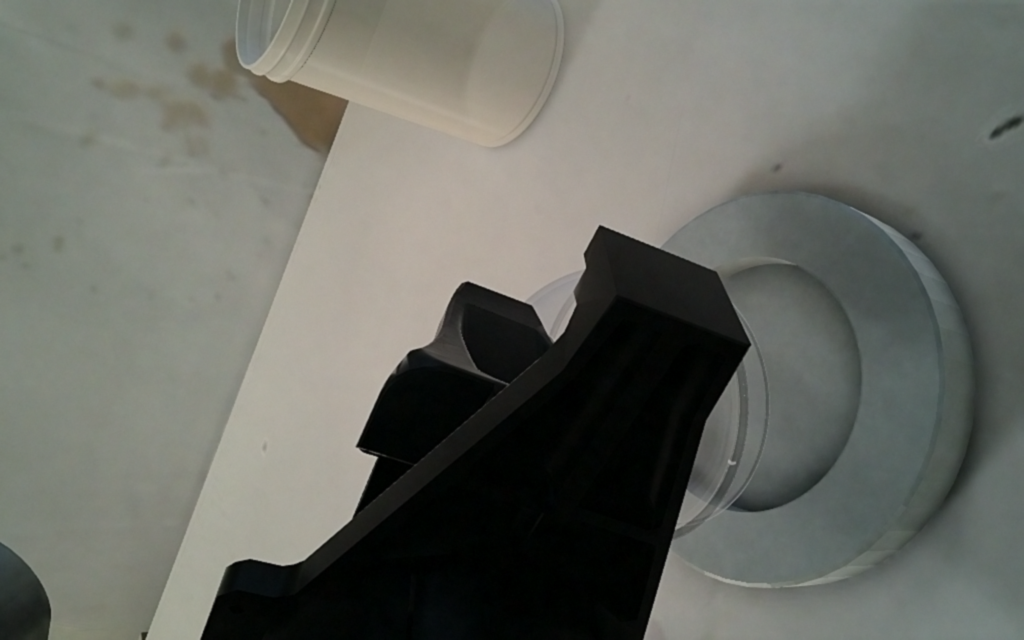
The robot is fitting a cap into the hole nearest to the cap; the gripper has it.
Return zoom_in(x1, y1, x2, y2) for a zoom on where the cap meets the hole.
zoom_in(510, 70, 1010, 570)
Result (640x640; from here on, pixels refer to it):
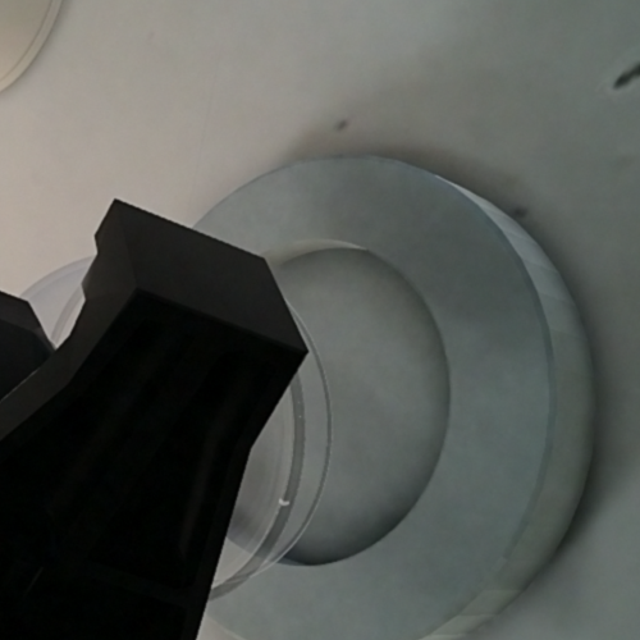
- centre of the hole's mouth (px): (293, 398)
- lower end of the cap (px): (195, 420)
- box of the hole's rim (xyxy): [172, 240, 450, 565]
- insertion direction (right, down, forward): [0.79, 0.16, 0.59]
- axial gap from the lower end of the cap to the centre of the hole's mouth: 27.9 mm
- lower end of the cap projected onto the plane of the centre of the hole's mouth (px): (265, 431)
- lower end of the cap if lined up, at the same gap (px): (223, 385)

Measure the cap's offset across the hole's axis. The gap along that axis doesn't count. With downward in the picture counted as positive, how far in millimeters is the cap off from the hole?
+9.7 mm

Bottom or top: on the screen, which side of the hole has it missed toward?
bottom

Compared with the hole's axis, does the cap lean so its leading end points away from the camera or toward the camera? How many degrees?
away, 1°

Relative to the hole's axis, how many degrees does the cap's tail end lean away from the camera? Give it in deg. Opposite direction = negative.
-1

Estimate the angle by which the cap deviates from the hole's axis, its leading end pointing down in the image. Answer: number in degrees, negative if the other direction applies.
-6

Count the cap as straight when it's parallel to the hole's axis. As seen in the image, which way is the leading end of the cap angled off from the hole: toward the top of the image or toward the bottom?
top

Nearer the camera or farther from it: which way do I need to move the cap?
Nearer the camera.

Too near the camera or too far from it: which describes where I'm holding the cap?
Too far from it.
